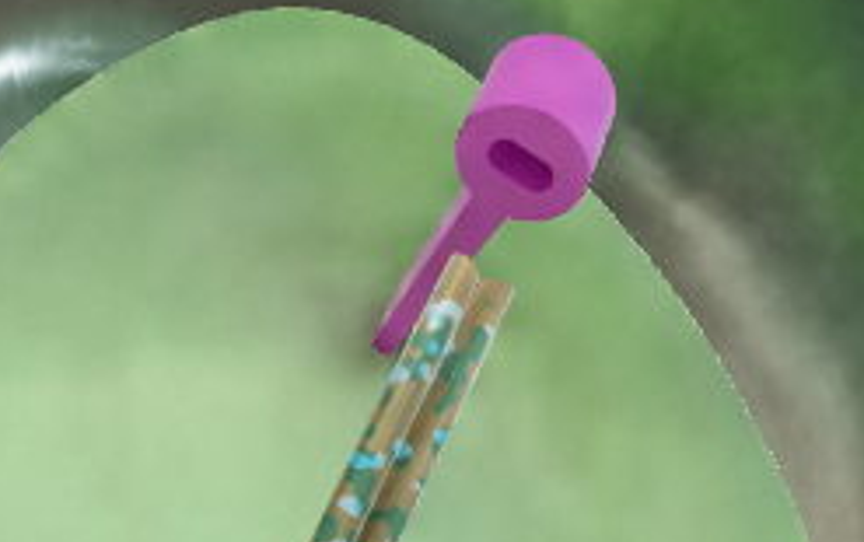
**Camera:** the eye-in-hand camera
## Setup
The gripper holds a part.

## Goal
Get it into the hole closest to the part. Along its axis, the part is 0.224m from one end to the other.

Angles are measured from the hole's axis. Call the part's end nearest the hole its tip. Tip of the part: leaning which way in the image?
Right
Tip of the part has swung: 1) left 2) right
2
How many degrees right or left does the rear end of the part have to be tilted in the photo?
2.4° right.
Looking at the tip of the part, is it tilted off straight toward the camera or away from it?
Toward
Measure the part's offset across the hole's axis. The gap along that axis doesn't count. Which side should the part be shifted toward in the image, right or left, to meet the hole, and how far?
Left, 1.4 mm
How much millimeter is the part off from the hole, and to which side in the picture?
1.4 mm to the right
